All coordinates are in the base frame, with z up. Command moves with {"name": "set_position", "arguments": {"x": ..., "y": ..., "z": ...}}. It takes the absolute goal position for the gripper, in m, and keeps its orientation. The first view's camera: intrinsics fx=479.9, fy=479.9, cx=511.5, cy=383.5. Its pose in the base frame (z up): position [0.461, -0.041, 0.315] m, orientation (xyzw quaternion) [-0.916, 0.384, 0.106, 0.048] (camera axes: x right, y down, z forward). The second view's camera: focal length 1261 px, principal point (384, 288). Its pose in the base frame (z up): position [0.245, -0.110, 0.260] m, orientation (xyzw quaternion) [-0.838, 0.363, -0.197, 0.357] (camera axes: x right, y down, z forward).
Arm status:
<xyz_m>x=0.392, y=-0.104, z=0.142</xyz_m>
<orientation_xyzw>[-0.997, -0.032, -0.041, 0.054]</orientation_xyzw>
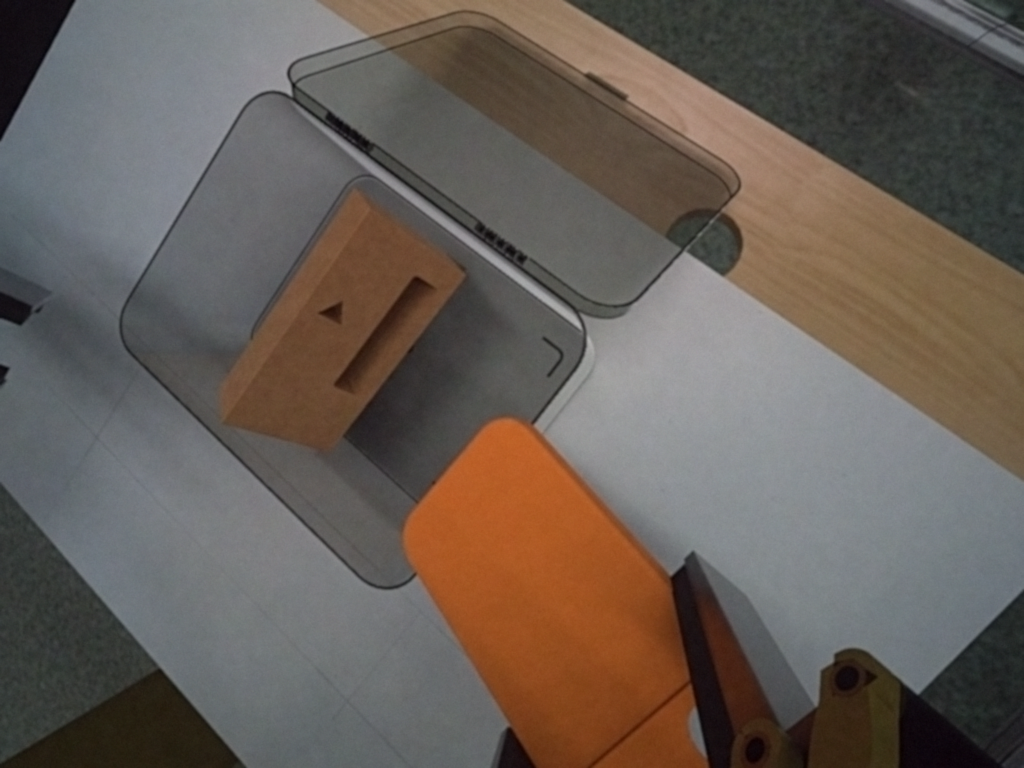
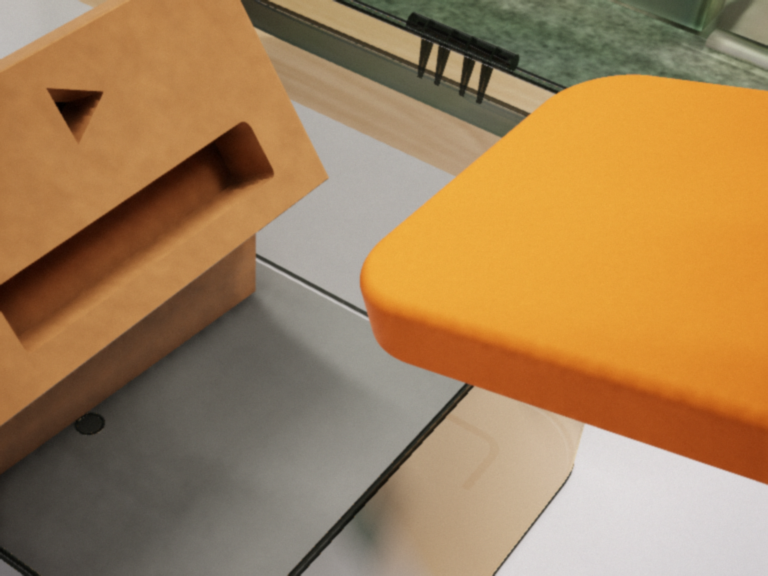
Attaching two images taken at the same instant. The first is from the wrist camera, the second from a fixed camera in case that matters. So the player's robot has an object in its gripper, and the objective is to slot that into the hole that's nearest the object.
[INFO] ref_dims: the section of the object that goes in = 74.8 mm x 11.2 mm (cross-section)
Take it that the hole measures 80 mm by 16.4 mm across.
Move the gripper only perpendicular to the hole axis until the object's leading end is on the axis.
{"name": "set_position", "arguments": {"x": 0.392, "y": -0.104, "z": 0.142}}
